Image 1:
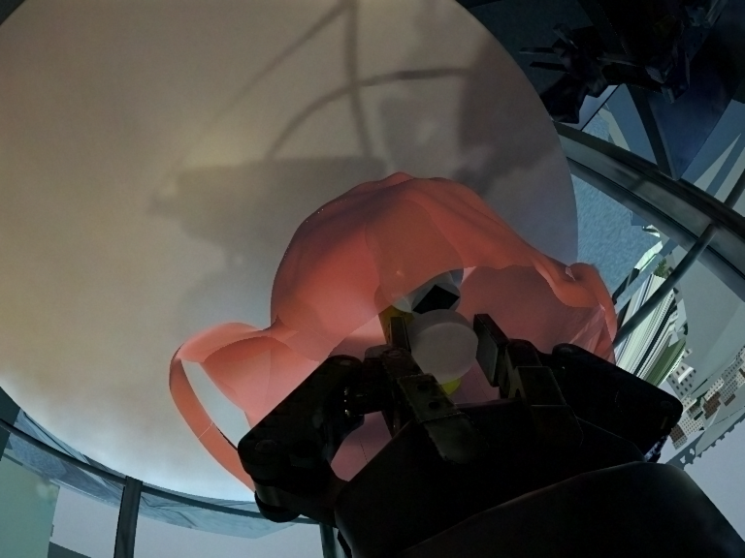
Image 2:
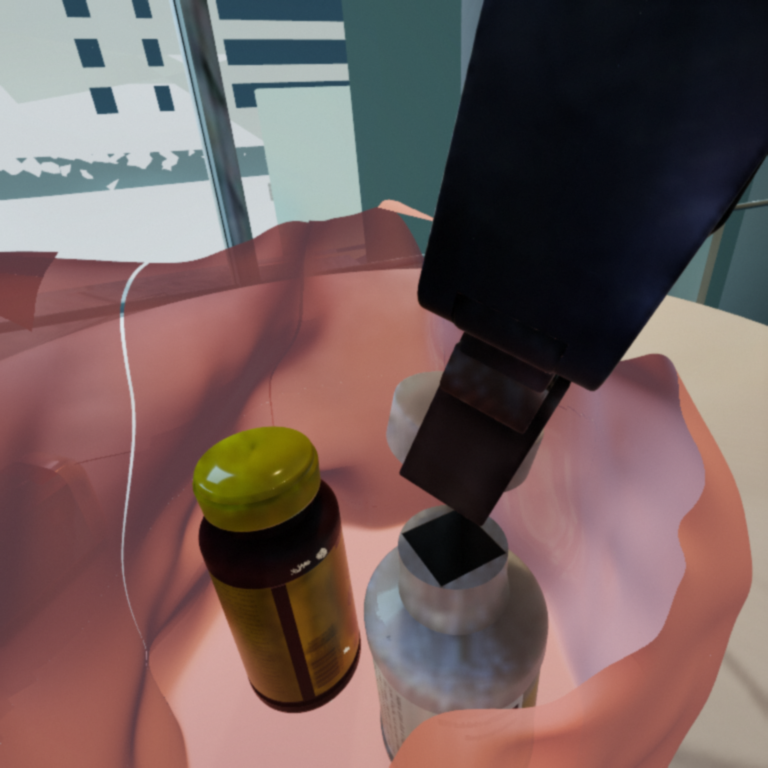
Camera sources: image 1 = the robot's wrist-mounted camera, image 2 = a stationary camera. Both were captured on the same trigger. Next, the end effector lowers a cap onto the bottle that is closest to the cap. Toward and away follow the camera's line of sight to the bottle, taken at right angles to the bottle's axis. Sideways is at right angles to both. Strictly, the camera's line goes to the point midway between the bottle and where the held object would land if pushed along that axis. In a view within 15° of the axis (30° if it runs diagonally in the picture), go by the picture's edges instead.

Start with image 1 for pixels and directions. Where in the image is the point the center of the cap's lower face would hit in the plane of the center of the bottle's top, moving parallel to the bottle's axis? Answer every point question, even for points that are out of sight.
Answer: (421, 307)
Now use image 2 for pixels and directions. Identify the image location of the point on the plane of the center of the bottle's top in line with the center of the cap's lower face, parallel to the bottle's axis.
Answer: (458, 520)
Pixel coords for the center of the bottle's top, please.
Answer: (452, 542)
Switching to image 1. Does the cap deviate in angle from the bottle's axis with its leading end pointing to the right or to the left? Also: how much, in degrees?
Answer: 0.4° right
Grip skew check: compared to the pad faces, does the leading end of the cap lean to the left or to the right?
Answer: Left
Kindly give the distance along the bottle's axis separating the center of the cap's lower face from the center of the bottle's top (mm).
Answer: 27.3
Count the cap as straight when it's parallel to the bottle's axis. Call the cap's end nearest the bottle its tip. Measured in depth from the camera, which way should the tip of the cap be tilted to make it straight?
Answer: Toward the camera
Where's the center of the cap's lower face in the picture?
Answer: (436, 341)
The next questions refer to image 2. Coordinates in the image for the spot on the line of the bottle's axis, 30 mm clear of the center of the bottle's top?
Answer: (450, 456)
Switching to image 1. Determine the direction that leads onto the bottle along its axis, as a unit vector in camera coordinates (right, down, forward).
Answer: [-0.18, -0.59, 0.79]
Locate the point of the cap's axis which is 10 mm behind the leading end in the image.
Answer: (441, 353)
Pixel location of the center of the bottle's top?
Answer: (436, 303)
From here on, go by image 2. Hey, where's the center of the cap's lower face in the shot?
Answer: (457, 444)
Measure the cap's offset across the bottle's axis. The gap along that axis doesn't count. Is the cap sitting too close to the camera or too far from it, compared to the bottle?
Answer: Too far
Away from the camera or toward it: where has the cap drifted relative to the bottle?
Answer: Away from it
